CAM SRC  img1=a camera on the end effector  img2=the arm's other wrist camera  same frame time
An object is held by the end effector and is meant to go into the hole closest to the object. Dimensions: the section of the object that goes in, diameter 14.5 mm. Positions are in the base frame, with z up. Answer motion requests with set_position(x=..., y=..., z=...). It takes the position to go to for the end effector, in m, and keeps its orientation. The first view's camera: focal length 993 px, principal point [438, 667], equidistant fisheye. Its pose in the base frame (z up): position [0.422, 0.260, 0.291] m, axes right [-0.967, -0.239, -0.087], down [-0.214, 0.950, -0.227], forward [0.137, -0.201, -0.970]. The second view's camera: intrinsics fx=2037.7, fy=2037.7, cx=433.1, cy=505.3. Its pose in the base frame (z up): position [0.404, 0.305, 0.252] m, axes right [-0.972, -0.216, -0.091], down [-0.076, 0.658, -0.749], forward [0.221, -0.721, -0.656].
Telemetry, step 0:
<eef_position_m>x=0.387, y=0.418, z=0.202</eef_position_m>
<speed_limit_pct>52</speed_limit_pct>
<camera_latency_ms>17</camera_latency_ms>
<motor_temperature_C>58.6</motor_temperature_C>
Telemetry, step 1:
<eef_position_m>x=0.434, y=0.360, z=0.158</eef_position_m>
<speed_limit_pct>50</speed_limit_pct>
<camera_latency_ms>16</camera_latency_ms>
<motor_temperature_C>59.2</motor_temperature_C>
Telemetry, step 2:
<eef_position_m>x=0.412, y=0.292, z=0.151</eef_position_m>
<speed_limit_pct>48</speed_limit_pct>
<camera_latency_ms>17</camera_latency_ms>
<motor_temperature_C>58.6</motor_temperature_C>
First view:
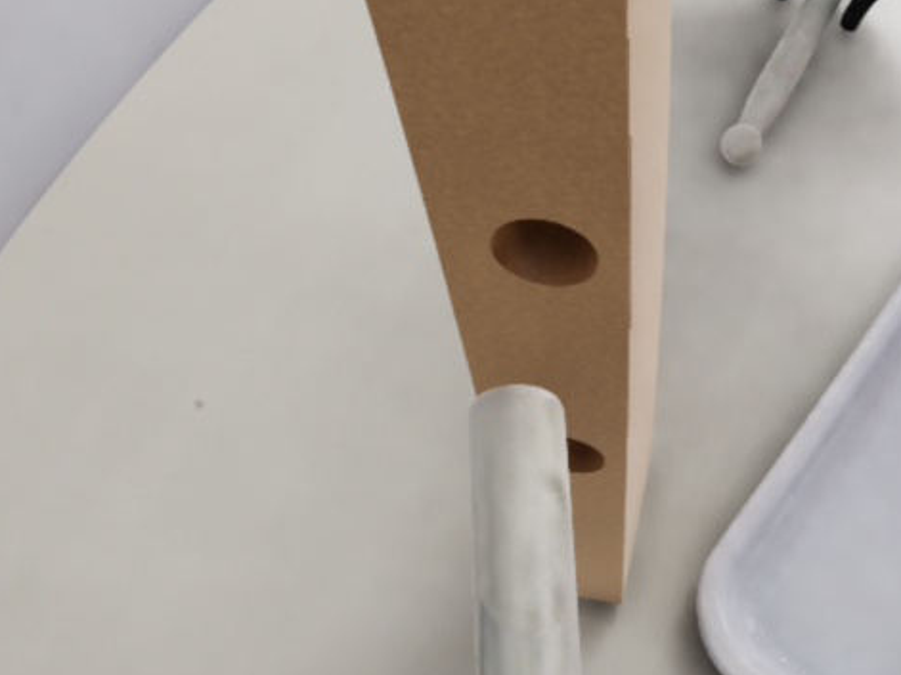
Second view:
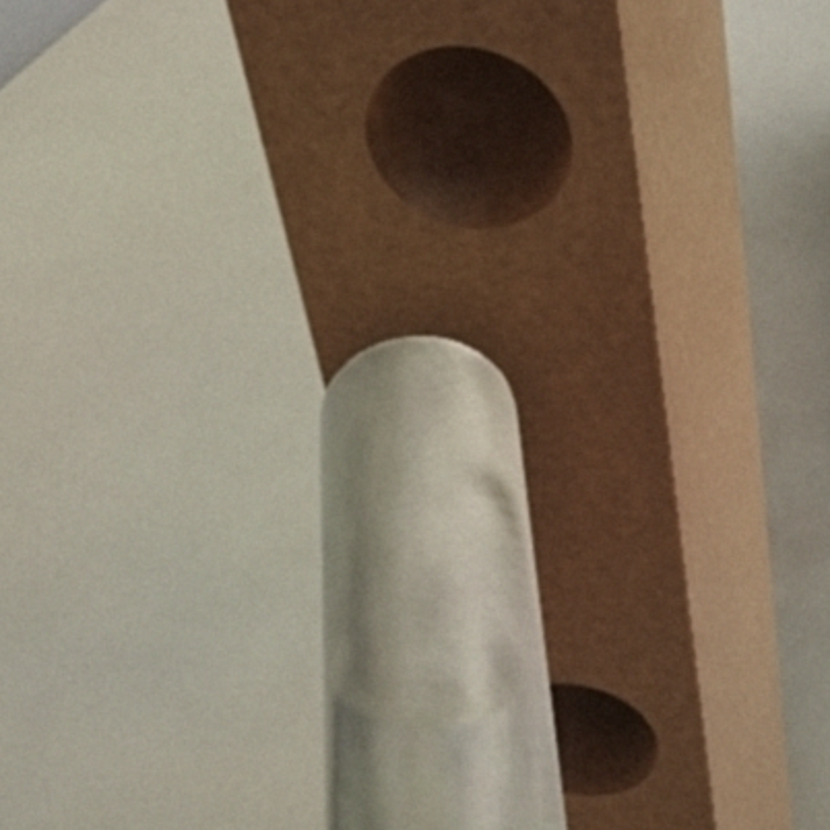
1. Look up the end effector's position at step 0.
x=0.387, y=0.418, z=0.202

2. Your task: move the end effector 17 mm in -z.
set_position(x=0.412, y=0.292, z=0.134)

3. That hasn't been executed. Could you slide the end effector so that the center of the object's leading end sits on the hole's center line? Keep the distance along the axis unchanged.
set_position(x=0.412, y=0.292, z=0.160)
